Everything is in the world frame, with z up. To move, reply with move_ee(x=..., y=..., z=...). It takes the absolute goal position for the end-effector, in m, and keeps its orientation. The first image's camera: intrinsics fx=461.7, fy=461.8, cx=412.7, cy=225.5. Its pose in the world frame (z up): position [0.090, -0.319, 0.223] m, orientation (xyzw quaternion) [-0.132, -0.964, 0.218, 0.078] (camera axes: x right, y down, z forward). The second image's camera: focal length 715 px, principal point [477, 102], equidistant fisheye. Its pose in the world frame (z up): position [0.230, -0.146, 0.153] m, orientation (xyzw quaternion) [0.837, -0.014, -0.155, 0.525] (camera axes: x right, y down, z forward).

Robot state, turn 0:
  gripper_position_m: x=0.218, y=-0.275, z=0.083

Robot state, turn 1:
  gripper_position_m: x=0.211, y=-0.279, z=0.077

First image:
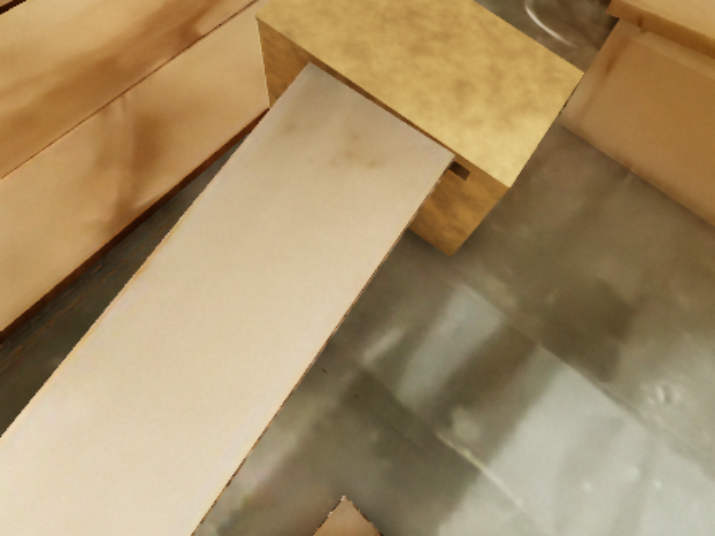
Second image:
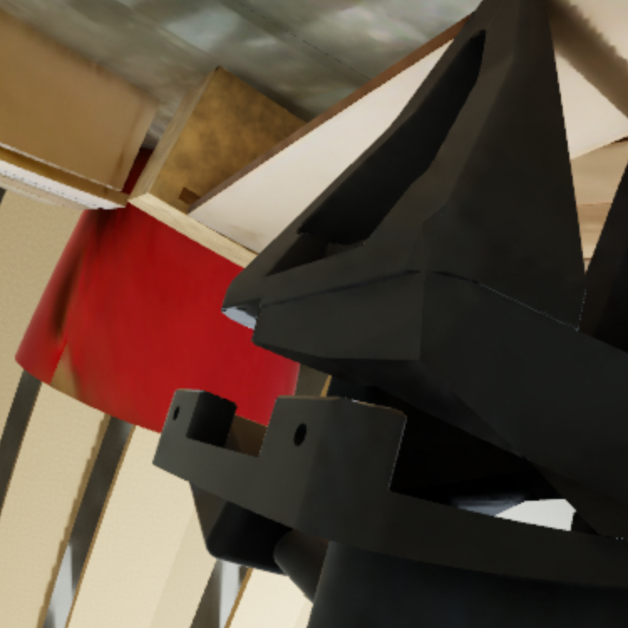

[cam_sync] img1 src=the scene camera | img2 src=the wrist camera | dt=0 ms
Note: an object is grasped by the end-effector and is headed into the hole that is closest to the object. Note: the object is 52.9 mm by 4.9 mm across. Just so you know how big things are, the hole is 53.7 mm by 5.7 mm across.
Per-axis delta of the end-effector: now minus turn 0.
x=-0.007, y=-0.004, z=-0.006
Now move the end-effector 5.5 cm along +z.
move_ee(x=0.211, y=-0.279, z=0.132)
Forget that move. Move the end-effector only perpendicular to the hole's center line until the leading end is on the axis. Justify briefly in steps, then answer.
Now at x=0.211, y=-0.279, z=0.077
Move by x=-0.003, y=0.004, z=-0.005
x: 0.211 - 0.003 = 0.208
y: -0.279 + 0.004 = -0.275
z: 0.077 - 0.005 = 0.072
So: move_ee(x=0.208, y=-0.275, z=0.072)
